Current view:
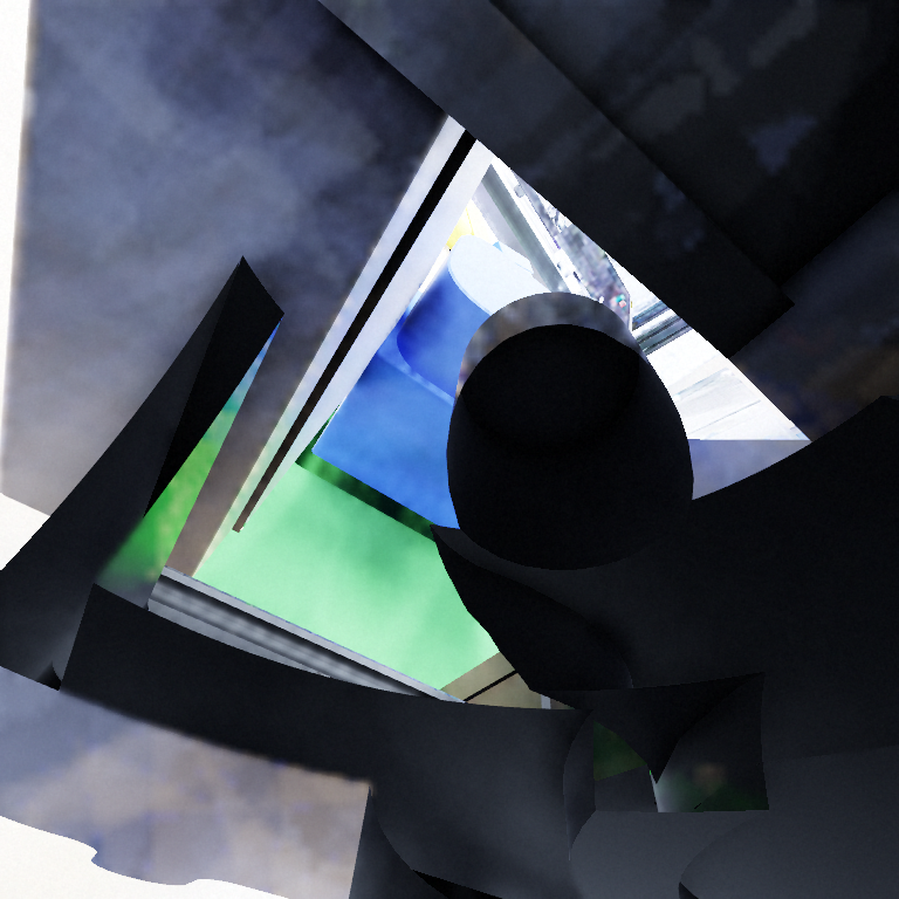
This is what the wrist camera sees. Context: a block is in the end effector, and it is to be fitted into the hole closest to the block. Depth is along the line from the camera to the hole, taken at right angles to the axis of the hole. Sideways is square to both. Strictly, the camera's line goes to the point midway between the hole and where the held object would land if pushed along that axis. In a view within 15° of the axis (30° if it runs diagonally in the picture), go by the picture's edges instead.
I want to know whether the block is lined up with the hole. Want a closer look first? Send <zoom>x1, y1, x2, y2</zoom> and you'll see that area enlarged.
<zoom>190, 310, 650, 770</zoom>
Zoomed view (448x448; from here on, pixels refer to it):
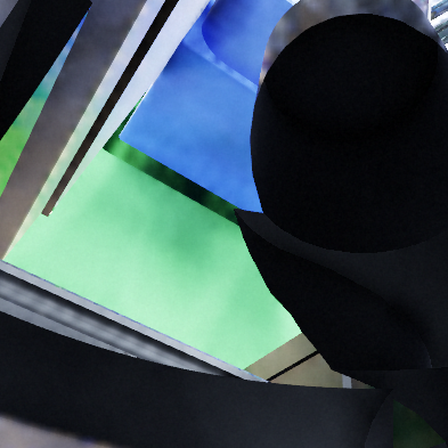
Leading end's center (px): (232, 156)
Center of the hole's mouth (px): (224, 163)
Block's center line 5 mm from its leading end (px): (240, 148)
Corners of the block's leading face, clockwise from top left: (160, 70), (317, 170), (307, 247), (117, 138)
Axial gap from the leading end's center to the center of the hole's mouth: 2.6 mm
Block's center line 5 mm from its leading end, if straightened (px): (240, 149)
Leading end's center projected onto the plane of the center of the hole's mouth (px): (227, 160)
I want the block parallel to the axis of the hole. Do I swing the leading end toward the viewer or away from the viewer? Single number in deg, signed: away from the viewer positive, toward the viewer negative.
+1
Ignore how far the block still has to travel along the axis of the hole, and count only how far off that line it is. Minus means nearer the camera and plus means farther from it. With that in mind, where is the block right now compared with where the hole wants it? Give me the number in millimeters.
+1.8 mm
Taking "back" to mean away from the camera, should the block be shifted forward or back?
forward
